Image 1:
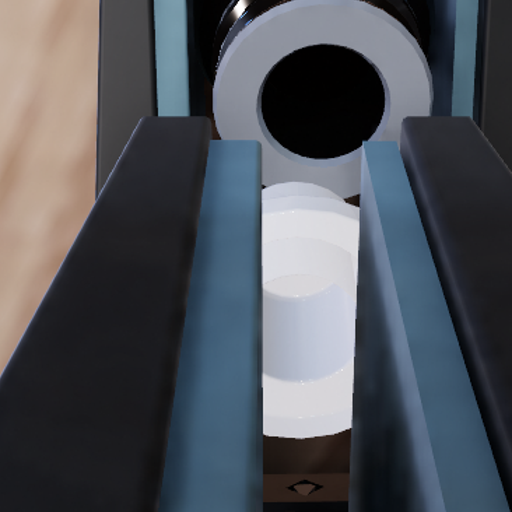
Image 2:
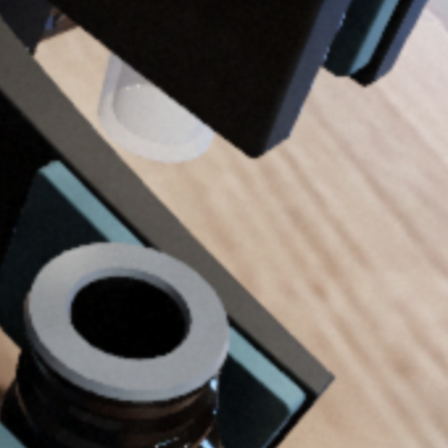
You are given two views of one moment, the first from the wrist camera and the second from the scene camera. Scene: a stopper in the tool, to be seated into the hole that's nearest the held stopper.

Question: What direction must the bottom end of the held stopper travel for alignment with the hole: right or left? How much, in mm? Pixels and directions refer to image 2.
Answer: right, 1.0 mm
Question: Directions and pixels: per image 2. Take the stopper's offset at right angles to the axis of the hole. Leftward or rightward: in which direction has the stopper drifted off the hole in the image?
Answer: Leftward
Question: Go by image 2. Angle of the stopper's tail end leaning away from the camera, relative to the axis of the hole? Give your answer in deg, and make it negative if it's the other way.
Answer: -2
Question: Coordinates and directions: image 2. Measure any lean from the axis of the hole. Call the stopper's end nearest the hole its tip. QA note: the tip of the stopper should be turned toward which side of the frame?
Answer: Right
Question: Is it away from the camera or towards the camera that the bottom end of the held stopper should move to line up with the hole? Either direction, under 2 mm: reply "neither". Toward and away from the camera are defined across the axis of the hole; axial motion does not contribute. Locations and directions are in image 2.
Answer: towards
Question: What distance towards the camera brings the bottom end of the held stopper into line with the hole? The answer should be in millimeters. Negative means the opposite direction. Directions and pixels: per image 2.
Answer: +4.2
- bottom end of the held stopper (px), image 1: (294, 243)
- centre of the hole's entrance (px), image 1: (323, 107)
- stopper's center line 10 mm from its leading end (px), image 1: (298, 311)
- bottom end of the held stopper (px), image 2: (154, 123)
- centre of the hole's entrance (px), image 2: (129, 311)
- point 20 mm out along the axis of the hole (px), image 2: (165, 130)
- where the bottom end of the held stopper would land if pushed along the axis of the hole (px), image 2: (124, 278)
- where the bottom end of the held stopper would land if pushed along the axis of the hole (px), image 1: (288, 139)
